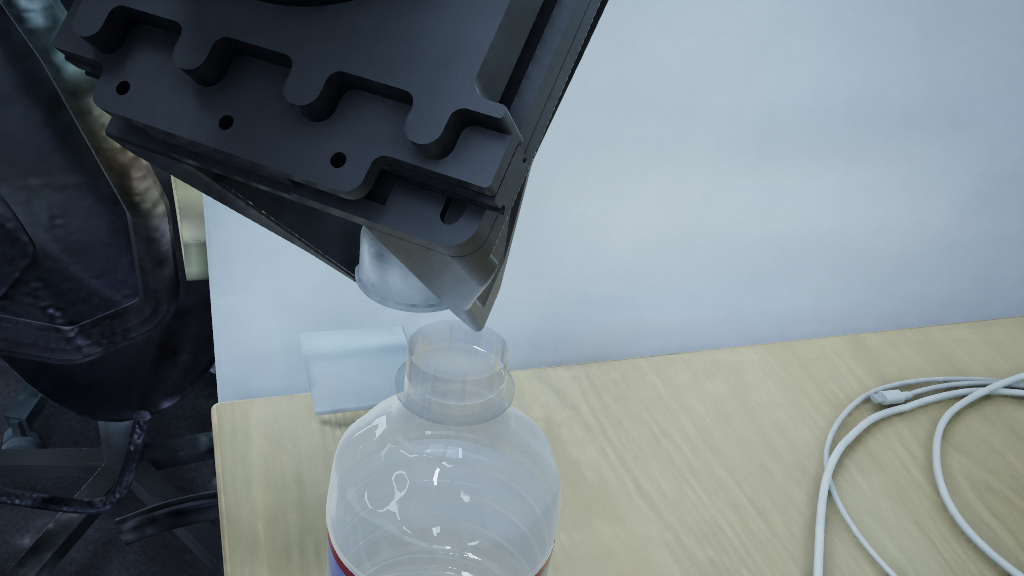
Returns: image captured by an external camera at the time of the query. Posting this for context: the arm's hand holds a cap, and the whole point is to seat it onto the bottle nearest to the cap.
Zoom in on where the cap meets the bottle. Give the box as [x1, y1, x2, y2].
[280, 200, 540, 460]
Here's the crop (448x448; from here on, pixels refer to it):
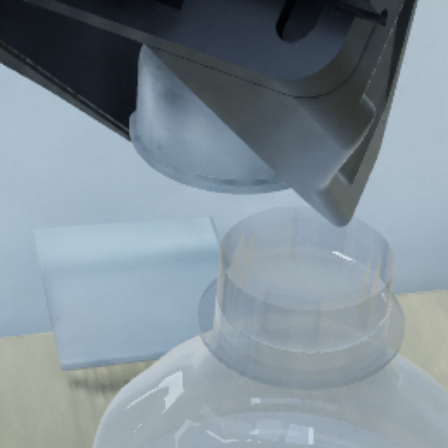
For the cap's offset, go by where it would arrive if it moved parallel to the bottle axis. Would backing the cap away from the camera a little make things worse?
No
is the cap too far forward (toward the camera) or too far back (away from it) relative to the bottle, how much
too far forward, 5.0 mm
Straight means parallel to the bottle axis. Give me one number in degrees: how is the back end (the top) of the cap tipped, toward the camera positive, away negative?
+2°
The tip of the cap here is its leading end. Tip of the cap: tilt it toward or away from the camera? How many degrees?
Toward, 2°
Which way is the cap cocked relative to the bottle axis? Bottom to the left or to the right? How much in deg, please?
0°
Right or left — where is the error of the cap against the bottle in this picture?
Left
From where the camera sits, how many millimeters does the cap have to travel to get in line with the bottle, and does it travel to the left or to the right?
10.7 mm, to the right
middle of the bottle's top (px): (307, 254)
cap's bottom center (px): (238, 131)
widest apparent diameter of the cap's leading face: 217 px
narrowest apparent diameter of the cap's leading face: 121 px
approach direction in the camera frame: [-0.10, 0.84, 0.54]
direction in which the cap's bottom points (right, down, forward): [-0.09, 0.82, 0.57]
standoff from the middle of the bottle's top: 2.31 cm
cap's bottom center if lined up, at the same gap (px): (319, 117)
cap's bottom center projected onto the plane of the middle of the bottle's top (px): (230, 270)
